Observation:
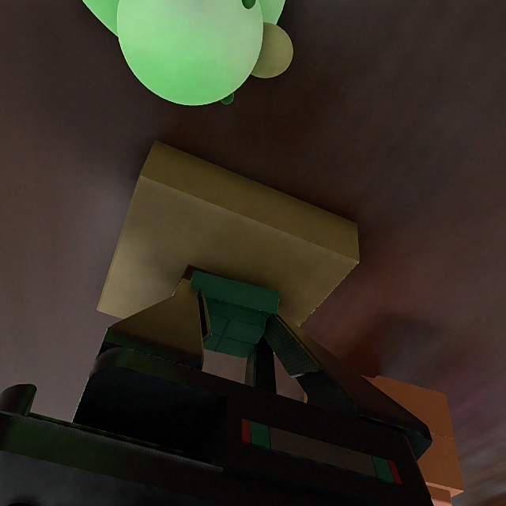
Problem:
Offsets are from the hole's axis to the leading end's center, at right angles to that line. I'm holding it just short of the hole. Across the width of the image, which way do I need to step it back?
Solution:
To the left.

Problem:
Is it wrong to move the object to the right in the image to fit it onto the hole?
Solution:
Yes

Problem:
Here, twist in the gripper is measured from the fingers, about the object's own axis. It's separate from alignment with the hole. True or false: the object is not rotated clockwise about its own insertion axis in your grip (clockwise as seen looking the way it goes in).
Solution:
True

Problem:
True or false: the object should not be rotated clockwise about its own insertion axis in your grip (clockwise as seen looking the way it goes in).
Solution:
False

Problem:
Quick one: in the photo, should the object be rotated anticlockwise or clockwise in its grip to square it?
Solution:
It should be rotated clockwise in its grip.

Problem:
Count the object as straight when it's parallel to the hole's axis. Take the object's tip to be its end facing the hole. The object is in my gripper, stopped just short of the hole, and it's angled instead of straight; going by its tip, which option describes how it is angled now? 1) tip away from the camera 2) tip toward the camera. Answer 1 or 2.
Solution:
2

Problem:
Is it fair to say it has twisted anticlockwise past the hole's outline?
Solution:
Yes

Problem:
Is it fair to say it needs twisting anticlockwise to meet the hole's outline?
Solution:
No

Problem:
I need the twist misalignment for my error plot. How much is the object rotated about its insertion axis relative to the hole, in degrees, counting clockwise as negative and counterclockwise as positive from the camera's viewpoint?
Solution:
8°

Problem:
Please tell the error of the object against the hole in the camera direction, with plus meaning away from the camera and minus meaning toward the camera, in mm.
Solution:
-6.2 mm

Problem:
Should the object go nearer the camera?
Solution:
No
